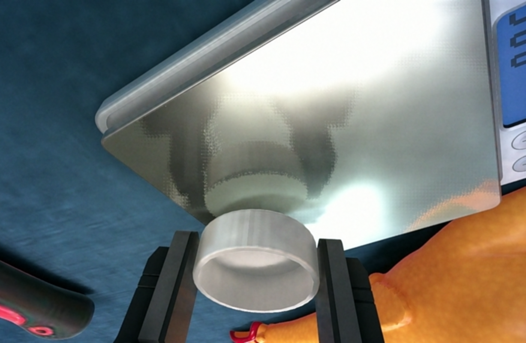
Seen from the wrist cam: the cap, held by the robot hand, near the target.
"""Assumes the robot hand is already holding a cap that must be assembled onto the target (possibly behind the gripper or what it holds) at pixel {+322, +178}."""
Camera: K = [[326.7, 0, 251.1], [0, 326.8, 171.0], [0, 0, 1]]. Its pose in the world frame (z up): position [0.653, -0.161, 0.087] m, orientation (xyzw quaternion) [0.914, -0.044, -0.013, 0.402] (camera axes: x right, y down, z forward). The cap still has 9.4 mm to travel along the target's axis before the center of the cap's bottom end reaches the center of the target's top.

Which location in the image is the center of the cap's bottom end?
(258, 244)

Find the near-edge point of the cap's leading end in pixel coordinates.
(250, 205)

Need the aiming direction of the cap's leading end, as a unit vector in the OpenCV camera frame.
[0.07, -0.67, 0.74]

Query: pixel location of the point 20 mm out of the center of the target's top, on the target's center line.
(333, 232)

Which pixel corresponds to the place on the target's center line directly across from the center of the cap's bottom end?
(327, 201)

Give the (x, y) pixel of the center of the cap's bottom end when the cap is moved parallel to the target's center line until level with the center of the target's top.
(257, 222)

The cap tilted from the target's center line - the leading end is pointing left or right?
Right

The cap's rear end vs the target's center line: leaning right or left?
Left

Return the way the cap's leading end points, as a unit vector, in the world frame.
[0.08, -0.10, -0.99]

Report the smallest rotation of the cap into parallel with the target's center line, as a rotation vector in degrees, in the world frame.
[6, 4, 0]

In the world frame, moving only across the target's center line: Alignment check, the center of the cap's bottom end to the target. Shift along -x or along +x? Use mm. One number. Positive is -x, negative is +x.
-22.8

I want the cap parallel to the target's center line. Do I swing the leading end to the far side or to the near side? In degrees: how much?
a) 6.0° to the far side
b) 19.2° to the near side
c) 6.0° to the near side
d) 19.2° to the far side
c

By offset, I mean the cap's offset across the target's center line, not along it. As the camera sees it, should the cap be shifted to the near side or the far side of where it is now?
the near side

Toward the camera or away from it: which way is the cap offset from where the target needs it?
Away
